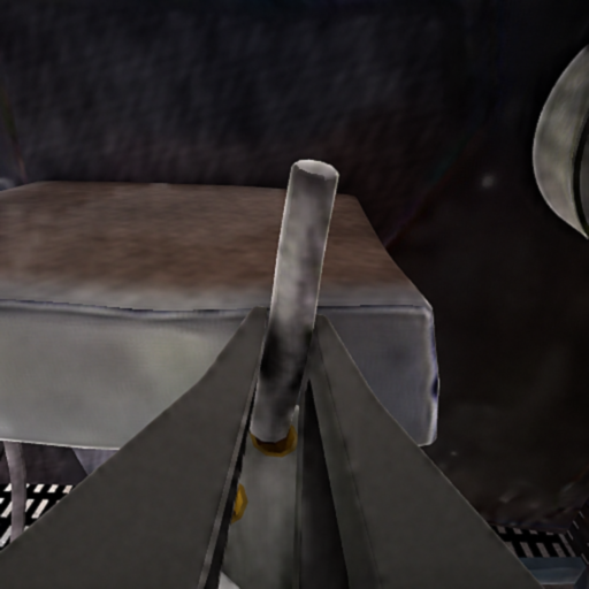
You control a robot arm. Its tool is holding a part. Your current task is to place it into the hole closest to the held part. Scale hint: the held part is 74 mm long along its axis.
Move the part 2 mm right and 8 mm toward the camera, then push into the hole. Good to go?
Not yet. That move goes the wrong way. Shift the part 2 mm right and 8 mm away from the camera. Then guide it straight in.
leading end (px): [268, 426]
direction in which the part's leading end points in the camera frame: [-0.16, 0.79, 0.60]
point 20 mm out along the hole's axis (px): [284, 395]
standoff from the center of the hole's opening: 15 mm
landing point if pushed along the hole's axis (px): [262, 456]
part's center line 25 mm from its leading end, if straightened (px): [282, 364]
